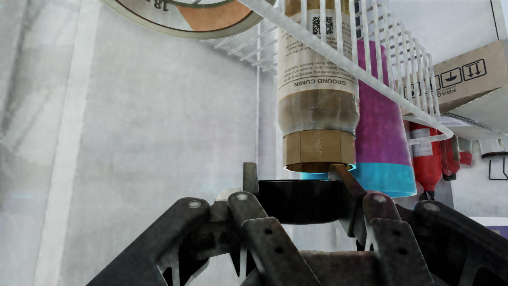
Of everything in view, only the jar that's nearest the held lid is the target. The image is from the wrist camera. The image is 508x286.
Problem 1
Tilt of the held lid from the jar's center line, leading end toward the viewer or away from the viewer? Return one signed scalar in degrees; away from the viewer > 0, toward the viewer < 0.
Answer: -8
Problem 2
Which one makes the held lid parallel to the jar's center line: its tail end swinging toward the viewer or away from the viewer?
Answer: toward
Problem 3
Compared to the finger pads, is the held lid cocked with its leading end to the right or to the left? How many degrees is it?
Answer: left, 2°
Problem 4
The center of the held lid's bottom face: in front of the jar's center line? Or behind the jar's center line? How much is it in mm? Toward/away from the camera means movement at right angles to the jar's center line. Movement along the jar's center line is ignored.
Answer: Hard to tell from this view: somewhere between 7.0 mm in front and 7.0 mm behind. A closer look or another angle would help.
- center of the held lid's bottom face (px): (295,180)
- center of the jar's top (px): (319,168)
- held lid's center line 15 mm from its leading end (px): (296,209)
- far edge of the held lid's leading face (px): (296,179)
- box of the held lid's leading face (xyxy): [253, 179, 338, 181]
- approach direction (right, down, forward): [0.03, -0.97, 0.23]
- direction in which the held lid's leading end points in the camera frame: [-0.01, -0.99, 0.10]
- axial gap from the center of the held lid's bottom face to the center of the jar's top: 6.6 mm
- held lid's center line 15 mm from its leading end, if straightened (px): (295,209)
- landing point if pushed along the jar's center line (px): (295,167)
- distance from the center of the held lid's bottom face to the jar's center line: 12.8 mm
